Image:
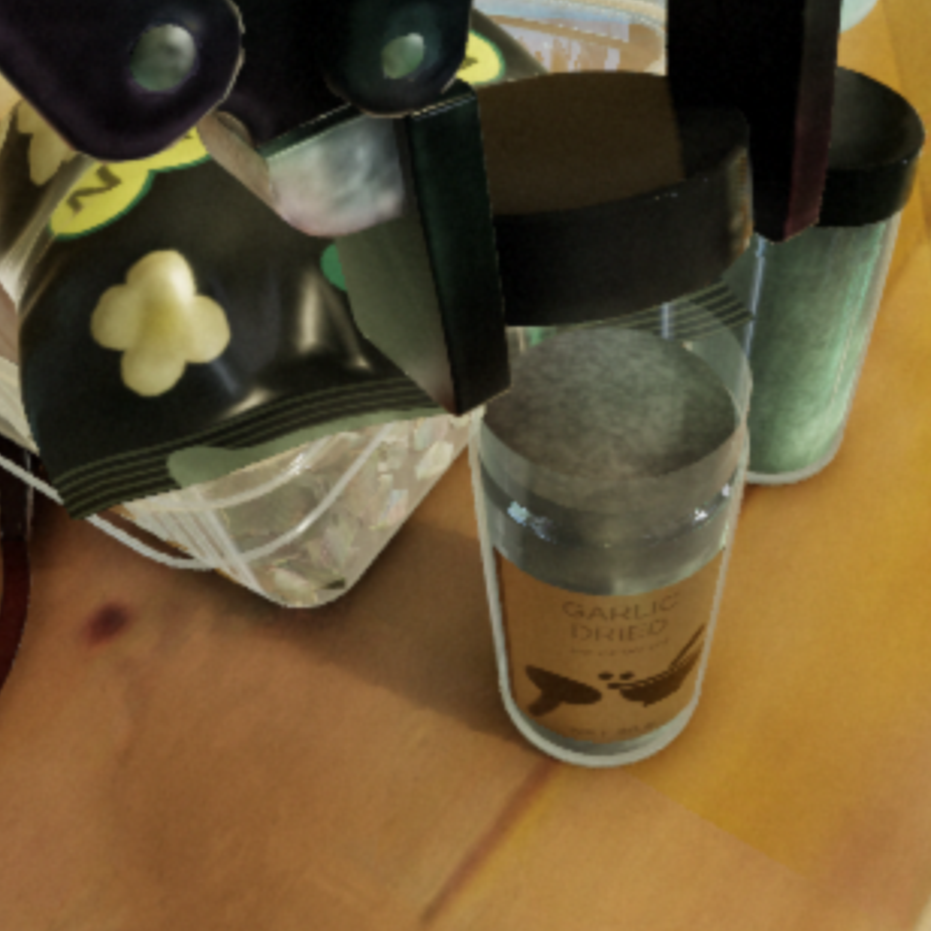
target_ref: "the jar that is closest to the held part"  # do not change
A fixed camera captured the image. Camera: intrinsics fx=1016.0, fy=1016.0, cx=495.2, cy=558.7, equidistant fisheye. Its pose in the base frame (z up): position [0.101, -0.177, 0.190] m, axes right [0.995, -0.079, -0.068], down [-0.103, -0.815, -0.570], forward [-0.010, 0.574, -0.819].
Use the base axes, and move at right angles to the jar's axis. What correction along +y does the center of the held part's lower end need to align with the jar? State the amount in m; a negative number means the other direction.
0.000
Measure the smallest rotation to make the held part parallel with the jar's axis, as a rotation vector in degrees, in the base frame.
[10, 5, 0]
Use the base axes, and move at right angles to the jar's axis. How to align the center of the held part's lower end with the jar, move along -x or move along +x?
+x
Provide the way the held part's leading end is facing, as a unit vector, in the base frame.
[0.08, -0.17, -0.98]
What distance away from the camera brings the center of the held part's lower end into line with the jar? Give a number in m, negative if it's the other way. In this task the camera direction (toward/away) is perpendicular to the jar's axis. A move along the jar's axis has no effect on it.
0.000
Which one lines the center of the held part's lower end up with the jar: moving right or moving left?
right
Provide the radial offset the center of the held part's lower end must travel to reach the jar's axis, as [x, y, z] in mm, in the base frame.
[5.5, -0.4, 0.0]
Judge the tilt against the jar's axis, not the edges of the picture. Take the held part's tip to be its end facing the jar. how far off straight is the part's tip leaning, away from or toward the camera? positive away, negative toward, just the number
-9°
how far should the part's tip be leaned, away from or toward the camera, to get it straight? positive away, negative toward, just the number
+9°
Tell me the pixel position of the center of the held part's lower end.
(568, 228)
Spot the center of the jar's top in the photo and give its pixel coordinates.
(610, 412)
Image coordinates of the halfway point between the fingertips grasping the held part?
(599, 282)
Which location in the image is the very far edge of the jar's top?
(608, 327)
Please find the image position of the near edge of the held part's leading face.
(560, 327)
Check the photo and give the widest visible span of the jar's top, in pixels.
249 px
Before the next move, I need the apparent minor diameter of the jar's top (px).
184 px
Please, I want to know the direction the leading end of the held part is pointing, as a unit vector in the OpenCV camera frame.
[0.16, 0.69, 0.71]
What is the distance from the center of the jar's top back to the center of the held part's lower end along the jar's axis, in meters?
0.033 m
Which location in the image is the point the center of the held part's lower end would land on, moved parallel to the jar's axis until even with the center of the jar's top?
(571, 414)
